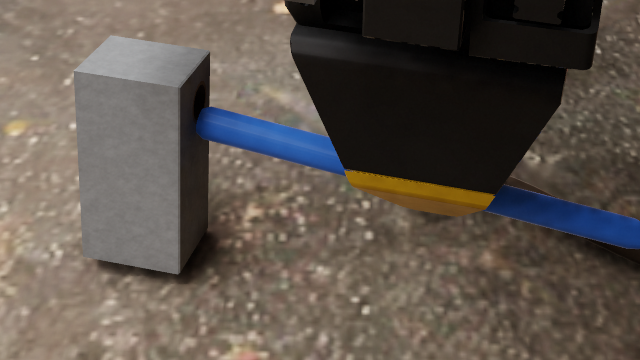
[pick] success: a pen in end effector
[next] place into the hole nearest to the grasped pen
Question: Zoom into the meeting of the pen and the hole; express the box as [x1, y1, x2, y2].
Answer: [160, 40, 300, 180]
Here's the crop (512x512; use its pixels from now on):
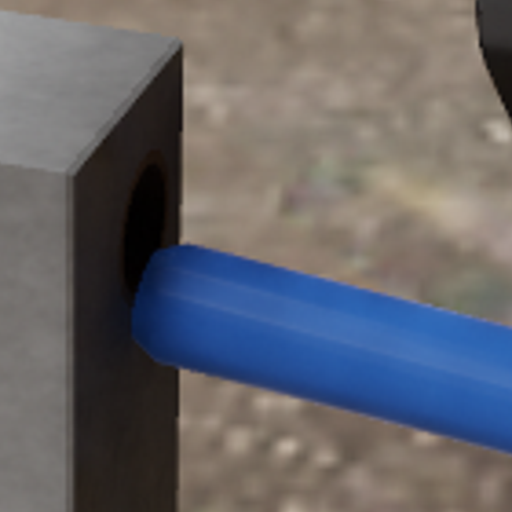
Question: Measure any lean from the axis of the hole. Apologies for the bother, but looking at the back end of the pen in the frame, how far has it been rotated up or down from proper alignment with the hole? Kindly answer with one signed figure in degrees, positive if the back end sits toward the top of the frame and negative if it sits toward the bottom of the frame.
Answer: -5°
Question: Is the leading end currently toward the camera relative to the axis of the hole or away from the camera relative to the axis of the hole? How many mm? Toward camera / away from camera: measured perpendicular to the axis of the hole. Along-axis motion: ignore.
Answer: Toward, 1 mm
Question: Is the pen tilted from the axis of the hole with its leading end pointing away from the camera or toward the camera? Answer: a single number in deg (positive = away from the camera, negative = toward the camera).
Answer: -3
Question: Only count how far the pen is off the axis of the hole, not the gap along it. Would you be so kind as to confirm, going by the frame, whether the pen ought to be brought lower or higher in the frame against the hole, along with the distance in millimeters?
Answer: Higher, 5 mm
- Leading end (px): [147, 295]
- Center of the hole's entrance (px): [144, 228]
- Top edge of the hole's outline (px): [154, 162]
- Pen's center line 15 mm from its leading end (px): [340, 346]
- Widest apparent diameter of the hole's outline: 132 px
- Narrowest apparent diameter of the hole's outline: 37 px
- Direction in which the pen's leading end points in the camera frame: [-0.96, -0.25, 0.11]
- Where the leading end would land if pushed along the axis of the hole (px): [130, 293]
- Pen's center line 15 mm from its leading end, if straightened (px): [341, 327]
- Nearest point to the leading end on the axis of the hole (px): [160, 231]
